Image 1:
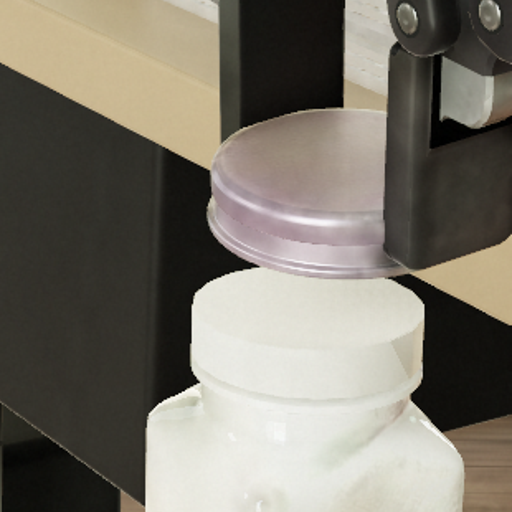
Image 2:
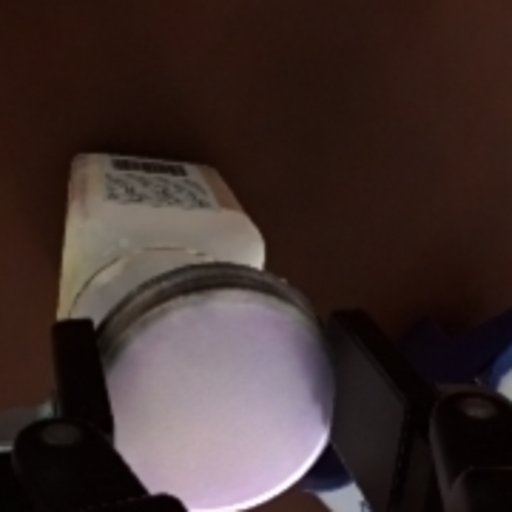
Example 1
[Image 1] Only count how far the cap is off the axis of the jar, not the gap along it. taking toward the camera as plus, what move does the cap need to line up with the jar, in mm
-3.1 mm
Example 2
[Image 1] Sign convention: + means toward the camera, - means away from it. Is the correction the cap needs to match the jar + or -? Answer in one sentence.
The correction is -.
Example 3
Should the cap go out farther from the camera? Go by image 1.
Yes
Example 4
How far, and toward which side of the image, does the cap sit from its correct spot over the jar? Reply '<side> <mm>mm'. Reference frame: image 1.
right 5.2mm
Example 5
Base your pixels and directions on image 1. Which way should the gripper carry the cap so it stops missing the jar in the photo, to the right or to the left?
It should carry it to the left.
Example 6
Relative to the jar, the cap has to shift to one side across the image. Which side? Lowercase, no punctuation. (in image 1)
left
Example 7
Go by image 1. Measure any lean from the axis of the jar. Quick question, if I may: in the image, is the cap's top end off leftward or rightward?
It is off 2° leftward.
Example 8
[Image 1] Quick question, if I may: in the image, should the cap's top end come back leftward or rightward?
It should come back 2° rightward.
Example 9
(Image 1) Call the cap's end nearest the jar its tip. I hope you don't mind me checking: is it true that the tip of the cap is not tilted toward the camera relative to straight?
Yes
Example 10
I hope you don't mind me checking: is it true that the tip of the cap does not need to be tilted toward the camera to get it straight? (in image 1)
No
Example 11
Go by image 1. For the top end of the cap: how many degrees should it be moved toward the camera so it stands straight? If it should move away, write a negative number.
-6°
